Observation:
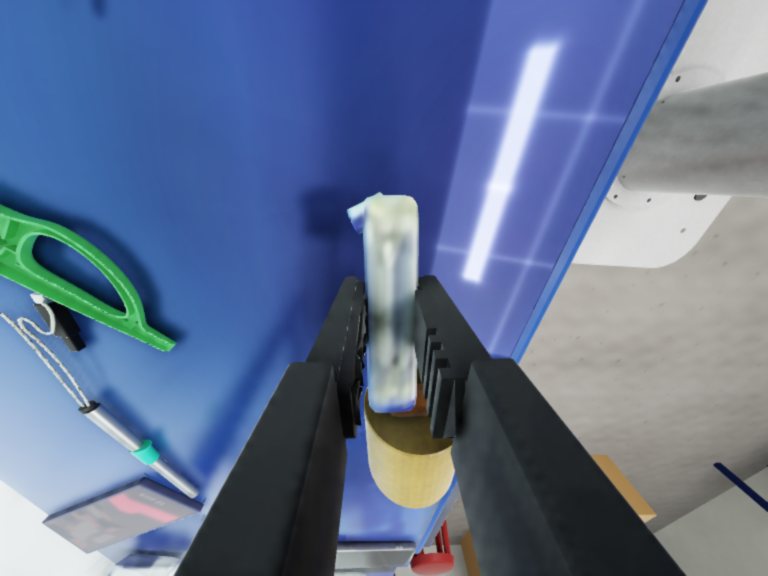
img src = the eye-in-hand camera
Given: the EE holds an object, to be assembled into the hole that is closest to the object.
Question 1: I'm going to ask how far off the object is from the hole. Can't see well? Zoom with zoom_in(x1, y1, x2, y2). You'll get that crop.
zoom_in(260, 240, 510, 490)
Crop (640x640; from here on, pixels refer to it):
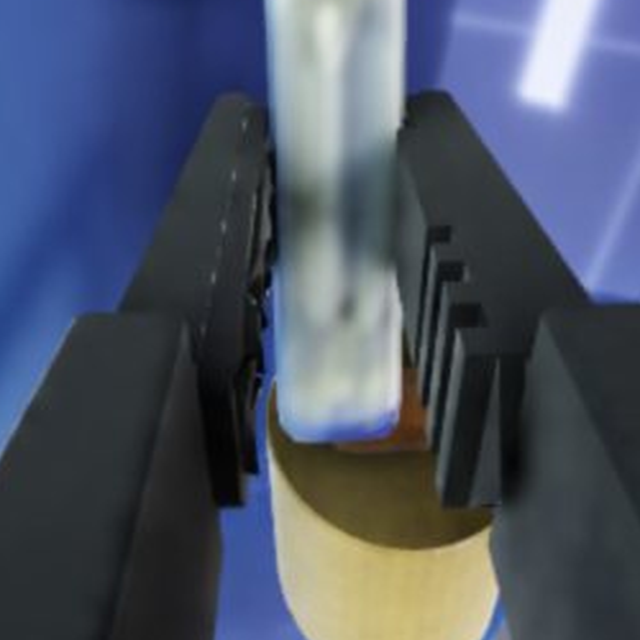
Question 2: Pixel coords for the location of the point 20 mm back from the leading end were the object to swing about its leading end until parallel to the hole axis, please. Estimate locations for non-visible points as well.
[339, 301]
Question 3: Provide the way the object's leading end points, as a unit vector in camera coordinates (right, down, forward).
[0.02, 0.99, 0.16]
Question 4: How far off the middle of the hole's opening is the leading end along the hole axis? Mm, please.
1.1 mm
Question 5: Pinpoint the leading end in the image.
[338, 423]
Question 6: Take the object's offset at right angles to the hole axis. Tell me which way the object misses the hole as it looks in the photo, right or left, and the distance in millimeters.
Left, 7.0 millimeters
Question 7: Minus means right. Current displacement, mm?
7.0 mm
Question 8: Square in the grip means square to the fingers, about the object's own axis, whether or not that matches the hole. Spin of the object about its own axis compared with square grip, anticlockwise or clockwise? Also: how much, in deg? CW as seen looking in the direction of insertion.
2° anticlockwise
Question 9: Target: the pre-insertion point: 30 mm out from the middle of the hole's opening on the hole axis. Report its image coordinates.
[410, 214]
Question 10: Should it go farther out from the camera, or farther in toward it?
Farther out from the camera, 3.9 mm.
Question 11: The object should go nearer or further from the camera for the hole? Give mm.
Further, 3.9 mm.
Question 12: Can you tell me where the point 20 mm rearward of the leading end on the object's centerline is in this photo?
[335, 268]
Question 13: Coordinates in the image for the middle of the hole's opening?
[395, 406]
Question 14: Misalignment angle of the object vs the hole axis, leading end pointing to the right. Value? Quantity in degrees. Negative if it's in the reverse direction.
3
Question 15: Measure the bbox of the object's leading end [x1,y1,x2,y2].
[284, 399, 397, 451]
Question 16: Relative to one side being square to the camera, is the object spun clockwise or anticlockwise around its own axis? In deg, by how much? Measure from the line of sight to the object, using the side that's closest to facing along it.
4° anticlockwise
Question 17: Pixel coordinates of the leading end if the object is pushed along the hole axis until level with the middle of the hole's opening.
[338, 429]
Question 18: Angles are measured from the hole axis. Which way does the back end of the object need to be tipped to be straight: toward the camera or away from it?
The back end needs to be tipped toward the camera.
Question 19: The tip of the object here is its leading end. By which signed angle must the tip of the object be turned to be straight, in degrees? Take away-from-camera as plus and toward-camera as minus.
+18°
